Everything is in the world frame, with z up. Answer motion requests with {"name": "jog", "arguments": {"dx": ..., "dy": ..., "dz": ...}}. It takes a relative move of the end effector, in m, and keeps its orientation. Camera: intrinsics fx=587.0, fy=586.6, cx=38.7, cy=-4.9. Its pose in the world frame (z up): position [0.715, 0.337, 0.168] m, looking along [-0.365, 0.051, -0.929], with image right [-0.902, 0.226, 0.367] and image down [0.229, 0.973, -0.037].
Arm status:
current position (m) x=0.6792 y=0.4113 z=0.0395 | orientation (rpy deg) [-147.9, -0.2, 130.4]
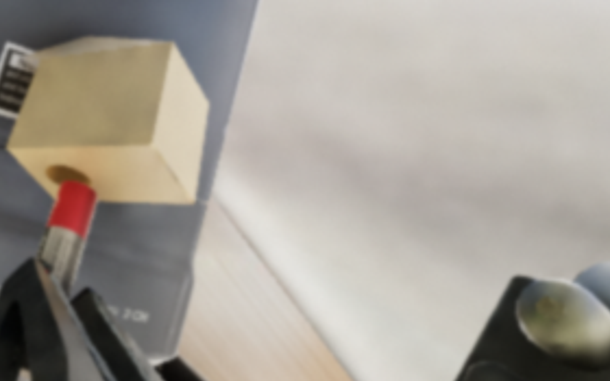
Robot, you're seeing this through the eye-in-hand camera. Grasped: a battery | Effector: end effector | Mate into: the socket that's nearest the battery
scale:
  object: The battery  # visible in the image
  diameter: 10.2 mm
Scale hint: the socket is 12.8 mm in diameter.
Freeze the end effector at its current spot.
{"name": "jog", "arguments": {"dx": 0.0000, "dy": 0.0000, "dz": 0.0000}}
